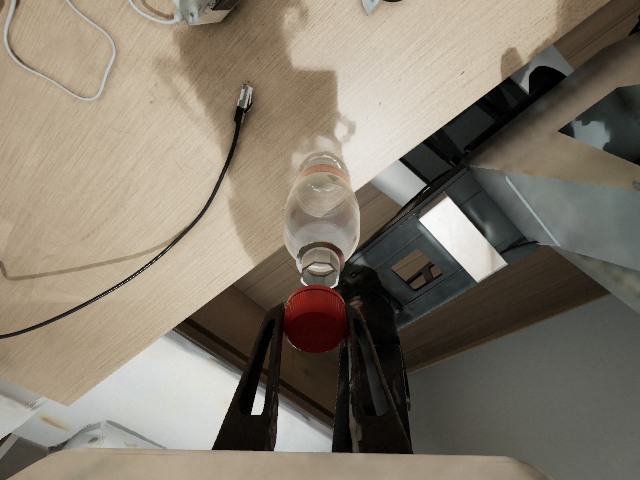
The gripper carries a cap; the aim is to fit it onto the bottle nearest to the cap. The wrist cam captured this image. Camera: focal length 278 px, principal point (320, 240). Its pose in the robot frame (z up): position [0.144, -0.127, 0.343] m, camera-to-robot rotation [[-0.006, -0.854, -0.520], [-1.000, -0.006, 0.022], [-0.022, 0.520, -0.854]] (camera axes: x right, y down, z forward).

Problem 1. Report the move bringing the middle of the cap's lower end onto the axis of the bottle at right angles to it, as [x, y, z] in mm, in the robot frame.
[-5.8, -1.4, 0.0]
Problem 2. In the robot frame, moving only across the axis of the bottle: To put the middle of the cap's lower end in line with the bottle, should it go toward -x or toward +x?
-x
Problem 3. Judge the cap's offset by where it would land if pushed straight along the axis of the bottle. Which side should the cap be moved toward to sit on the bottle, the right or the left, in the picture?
right
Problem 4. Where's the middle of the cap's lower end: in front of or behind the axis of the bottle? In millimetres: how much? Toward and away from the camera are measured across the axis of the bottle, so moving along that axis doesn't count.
5.8 mm in front
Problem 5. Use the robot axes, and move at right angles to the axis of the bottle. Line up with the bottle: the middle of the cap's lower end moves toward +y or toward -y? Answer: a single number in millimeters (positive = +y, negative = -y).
-1.4
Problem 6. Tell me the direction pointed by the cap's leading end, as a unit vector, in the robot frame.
[-0.08, 0.01, -1.00]
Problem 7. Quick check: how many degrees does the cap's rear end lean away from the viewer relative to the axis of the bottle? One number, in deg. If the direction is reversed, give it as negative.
-4.5
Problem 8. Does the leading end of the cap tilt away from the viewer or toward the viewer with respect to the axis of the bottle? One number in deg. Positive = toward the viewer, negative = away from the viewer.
-4.5
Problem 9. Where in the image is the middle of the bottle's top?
(319, 277)
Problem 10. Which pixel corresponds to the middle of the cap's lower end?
(315, 308)
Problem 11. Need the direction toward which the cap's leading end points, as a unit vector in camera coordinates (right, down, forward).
[0.01, -0.45, 0.89]
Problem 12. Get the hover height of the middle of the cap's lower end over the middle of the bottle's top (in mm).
33.1
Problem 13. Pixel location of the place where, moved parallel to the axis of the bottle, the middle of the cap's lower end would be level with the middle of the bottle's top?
(317, 269)
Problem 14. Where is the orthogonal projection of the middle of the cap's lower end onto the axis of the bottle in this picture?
(318, 316)
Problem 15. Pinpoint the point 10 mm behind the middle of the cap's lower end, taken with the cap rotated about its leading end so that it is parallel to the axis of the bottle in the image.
(315, 323)
